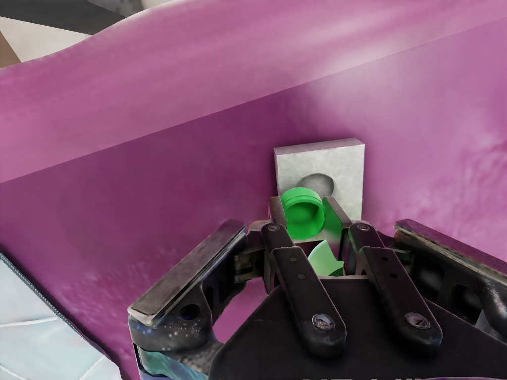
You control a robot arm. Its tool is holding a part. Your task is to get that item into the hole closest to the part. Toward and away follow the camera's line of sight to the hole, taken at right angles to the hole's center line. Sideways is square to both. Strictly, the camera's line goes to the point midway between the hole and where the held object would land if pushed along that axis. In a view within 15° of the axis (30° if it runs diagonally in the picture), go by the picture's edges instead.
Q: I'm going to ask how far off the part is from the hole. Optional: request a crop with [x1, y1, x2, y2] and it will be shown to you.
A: [240, 130, 380, 270]
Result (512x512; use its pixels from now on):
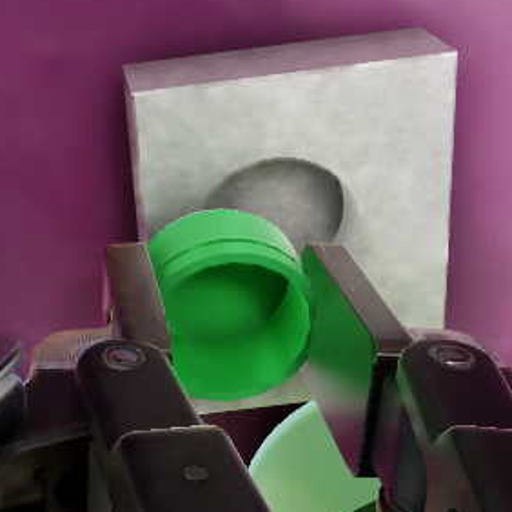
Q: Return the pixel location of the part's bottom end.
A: [213, 276]
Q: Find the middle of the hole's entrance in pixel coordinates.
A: [274, 237]
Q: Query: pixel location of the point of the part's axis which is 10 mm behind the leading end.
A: [223, 308]
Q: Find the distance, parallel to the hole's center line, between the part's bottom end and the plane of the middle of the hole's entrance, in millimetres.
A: 2 mm
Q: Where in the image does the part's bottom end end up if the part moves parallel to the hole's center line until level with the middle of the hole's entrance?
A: [211, 269]
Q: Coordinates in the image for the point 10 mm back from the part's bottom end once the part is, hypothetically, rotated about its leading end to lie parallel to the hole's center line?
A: [224, 303]
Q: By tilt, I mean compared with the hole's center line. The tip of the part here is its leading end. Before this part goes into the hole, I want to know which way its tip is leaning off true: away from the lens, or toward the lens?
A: Toward the lens
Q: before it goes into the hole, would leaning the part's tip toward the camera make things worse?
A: yes
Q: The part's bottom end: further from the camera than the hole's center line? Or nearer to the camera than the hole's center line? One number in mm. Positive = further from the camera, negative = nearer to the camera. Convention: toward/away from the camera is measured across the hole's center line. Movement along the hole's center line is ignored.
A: 1
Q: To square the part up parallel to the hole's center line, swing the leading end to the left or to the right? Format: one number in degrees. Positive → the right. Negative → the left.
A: -3
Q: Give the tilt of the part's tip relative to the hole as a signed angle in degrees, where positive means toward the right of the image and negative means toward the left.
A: +3°
